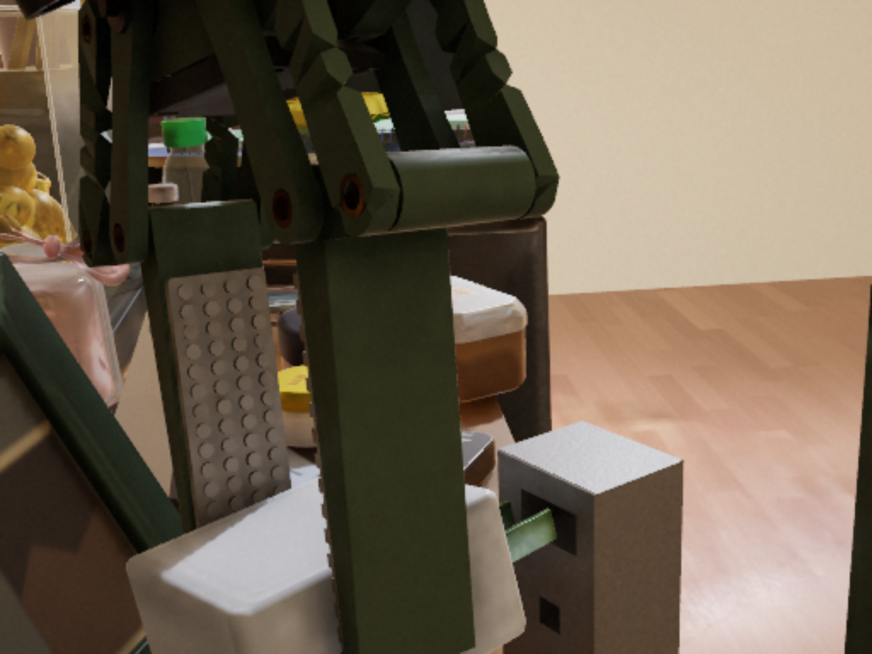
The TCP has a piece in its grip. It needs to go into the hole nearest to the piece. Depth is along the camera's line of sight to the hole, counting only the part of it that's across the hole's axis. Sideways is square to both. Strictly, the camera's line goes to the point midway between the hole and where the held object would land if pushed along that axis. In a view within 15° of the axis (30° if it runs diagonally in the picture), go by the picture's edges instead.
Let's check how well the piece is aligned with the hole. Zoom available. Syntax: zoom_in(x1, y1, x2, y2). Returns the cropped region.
zoom_in(450, 420, 630, 600)
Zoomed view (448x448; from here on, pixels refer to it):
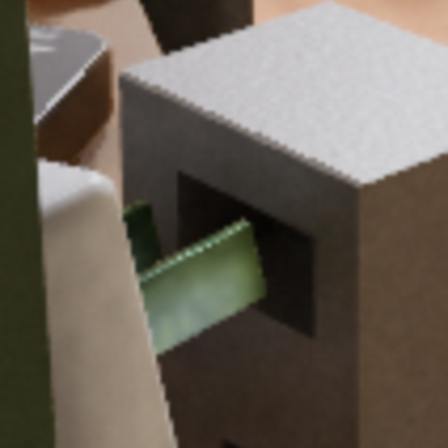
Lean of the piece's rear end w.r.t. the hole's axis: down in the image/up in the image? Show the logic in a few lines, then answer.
Leading end at (203,245)
10 mm back along its center line: (111,293)
If it were straight, that would be at (108,282)
The difference has a component of 11.7 px down in the image
At about 12.81 px/mm, that's 11.7 / 12.81 = 0.9 mm
Its rear end leans asin(0.9 / 10) = 5° that way, so its leading end points up in the image
Final answer: Down
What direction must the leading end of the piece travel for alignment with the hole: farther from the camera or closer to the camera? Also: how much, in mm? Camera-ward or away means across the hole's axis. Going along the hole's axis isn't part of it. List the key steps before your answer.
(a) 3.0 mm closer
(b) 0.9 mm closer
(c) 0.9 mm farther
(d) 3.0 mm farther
Leading end at (203,245), hole at (244,253)
Gap along the axis ≈ 4.3 mm
Pushed straight in, it lands at (242,230)
Its miss has a component of 6.5 px closer to the camera
Scale that way ≈ 7.11 px/mm
Offset = 6.5 / 7.11 = 0.9 mm
Final answer: c
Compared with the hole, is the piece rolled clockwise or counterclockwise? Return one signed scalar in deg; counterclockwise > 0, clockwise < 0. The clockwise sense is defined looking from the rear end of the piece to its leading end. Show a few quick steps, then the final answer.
Across its leading end, its midline runs from (194,209) to (211,281)
Matched to the hole, that would run from (200,211) to (206,279)
So it's rolled about 12° counterclockwise
Final answer: 12
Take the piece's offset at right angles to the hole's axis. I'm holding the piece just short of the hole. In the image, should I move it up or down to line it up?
down
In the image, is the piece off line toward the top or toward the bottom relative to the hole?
Toward the top
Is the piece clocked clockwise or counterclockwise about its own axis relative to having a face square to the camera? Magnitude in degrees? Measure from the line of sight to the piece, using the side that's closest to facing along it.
25° clockwise
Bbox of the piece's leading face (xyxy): [140, 198, 269, 295]
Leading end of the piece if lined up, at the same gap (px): (205,268)
